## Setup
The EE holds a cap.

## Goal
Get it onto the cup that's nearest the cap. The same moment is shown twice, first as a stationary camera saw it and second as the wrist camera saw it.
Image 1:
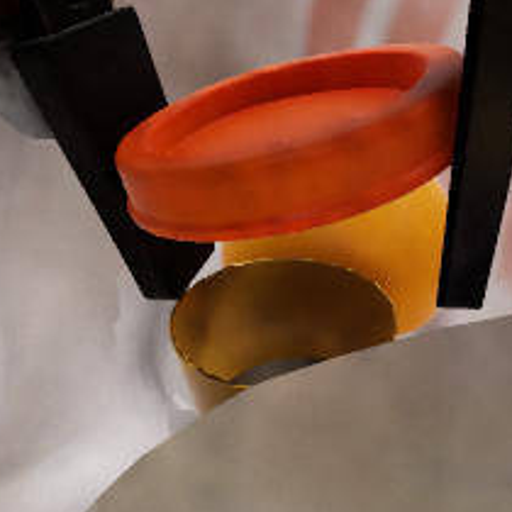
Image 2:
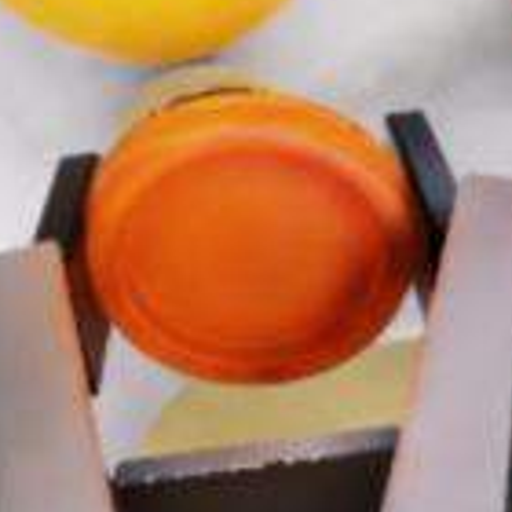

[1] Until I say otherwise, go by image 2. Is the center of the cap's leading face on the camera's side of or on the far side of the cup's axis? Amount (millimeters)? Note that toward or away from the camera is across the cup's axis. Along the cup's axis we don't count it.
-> 4.5 mm to the camera's side

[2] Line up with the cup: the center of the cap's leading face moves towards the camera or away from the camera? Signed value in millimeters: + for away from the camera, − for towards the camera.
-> 4.5

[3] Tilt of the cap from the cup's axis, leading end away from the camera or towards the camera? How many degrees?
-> 2° towards

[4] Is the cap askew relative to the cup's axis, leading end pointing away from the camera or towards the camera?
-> towards

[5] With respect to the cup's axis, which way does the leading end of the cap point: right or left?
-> right

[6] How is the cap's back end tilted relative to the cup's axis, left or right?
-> left
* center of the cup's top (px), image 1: (282, 312)
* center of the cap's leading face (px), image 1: (289, 160)
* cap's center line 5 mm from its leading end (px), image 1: (281, 121)
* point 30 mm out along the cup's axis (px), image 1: (271, 121)
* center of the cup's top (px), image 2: (229, 196)
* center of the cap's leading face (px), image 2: (251, 235)
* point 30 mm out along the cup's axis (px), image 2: (256, 280)
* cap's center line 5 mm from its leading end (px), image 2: (252, 253)
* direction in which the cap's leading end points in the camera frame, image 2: [-0.03, -0.44, 0.90]
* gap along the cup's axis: 24.2 mm
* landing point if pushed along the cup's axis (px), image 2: (230, 172)
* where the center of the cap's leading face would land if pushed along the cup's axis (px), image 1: (294, 300)
